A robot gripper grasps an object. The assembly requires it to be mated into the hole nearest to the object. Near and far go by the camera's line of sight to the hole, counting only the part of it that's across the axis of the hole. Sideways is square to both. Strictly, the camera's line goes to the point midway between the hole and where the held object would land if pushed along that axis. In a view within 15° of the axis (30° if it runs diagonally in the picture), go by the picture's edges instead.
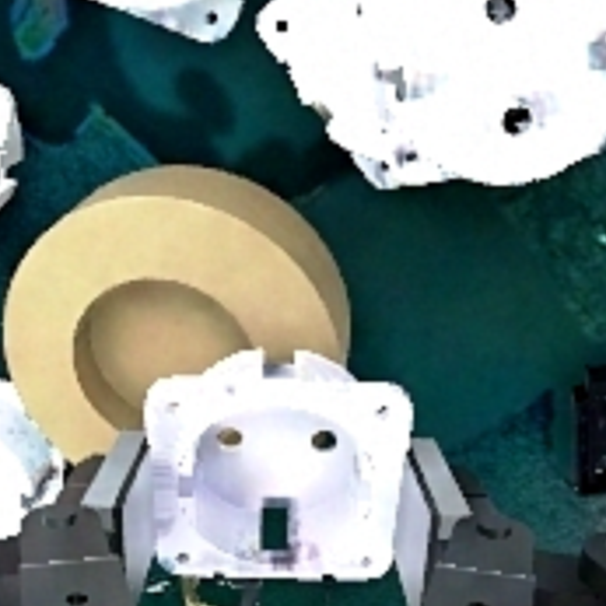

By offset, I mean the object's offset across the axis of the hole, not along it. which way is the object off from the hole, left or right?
right
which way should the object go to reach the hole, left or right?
left
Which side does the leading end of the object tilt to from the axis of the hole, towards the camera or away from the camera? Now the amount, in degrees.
Away, 4°
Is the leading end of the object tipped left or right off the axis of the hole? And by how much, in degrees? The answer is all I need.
Left, 8°
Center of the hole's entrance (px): (162, 368)
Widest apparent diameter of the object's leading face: 201 px
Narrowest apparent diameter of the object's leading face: 167 px
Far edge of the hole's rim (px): (136, 441)
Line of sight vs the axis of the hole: 34°
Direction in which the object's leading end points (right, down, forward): [-0.04, -0.50, 0.87]
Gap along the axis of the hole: 10.4 mm
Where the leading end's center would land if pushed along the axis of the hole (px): (284, 409)
